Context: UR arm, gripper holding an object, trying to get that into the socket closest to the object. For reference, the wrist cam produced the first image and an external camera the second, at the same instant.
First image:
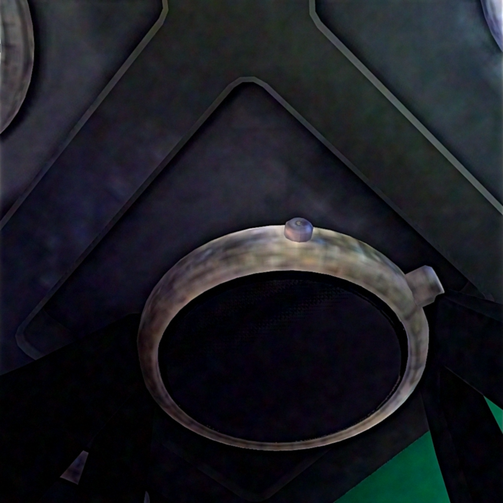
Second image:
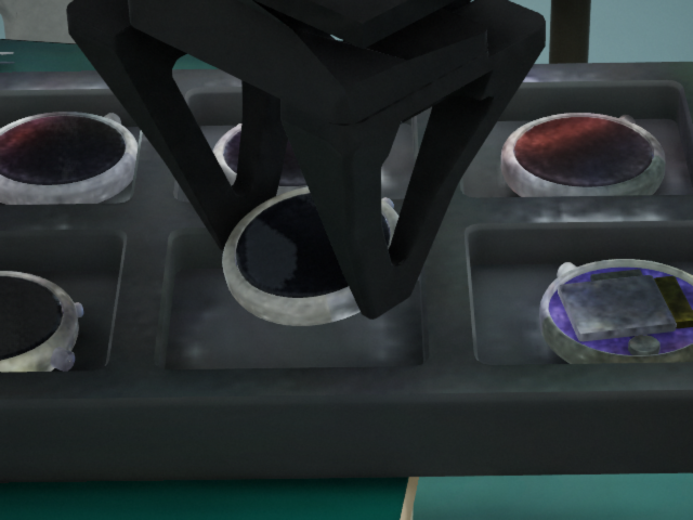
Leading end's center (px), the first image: (280,331)
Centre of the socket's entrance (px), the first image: (252,325)
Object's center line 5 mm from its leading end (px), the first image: (282,354)
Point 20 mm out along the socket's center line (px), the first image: (251,396)
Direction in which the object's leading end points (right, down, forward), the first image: [-0.01, -0.60, 0.80]
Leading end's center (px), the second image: (317,266)
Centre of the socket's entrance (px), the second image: (293,293)
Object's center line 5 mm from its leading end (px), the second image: (314,251)
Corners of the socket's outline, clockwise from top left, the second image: (170,228), (421,225), (428,365), (154,369)
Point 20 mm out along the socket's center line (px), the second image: (291,226)
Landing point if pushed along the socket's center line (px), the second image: (318,295)
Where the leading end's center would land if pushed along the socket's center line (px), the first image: (278,305)
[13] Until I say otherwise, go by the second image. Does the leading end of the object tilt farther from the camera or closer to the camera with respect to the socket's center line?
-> Farther
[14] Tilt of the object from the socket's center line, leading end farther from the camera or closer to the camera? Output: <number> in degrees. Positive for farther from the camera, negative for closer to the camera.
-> 9
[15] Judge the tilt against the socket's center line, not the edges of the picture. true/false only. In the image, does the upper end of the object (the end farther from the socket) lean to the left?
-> true
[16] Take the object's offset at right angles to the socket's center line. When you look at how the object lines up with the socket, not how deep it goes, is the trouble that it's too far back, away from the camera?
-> No
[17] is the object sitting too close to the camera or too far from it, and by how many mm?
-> too close to the camera, 1 mm
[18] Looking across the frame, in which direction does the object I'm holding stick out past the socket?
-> To the right.
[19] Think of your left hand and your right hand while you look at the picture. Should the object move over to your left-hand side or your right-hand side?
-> It should move over to the left-hand side.
